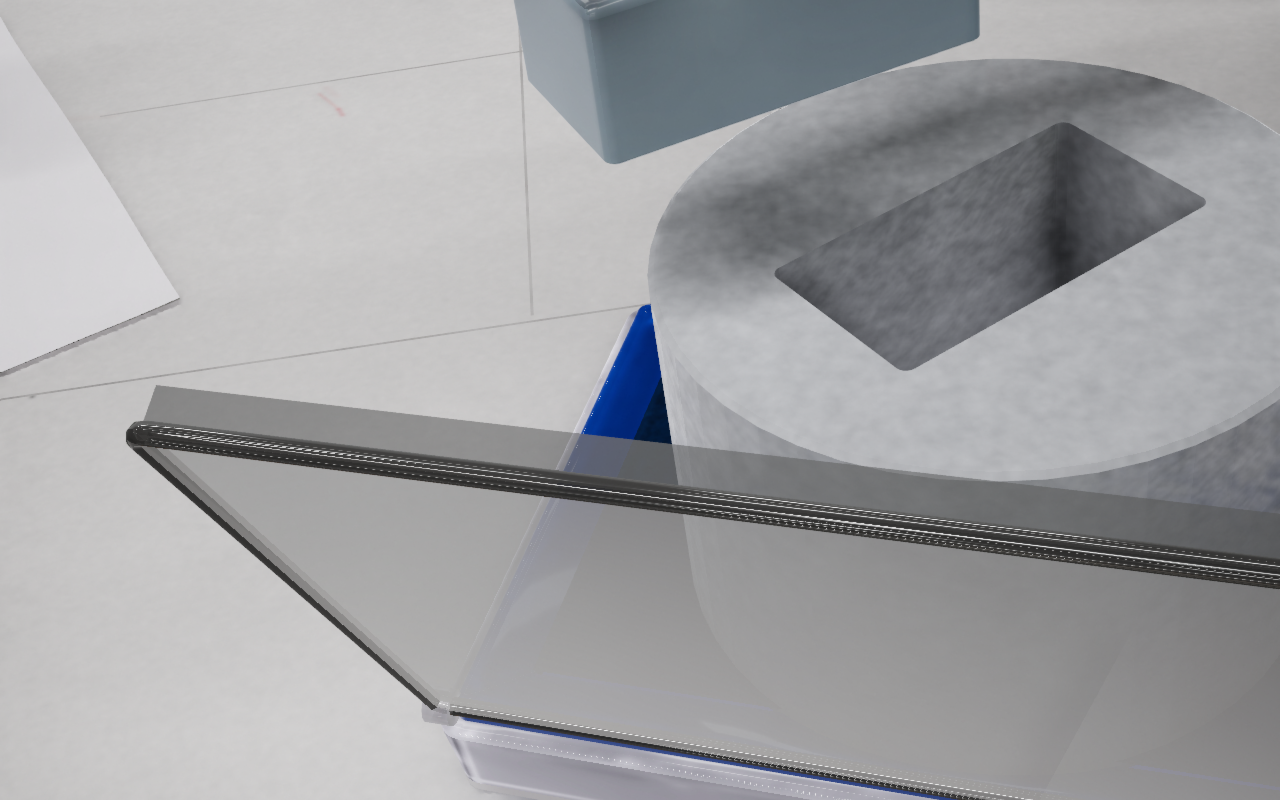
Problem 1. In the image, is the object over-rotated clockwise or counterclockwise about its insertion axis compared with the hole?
clockwise
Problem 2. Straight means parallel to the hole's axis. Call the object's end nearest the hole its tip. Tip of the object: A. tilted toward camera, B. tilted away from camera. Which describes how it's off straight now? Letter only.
A
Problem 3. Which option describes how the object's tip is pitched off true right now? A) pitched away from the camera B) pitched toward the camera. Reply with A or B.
B
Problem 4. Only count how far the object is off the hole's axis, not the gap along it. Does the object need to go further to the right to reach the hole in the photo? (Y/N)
Y
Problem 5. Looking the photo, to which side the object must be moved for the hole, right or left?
Right
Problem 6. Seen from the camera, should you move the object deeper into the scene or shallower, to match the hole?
Shallower
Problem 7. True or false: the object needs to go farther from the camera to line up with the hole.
False
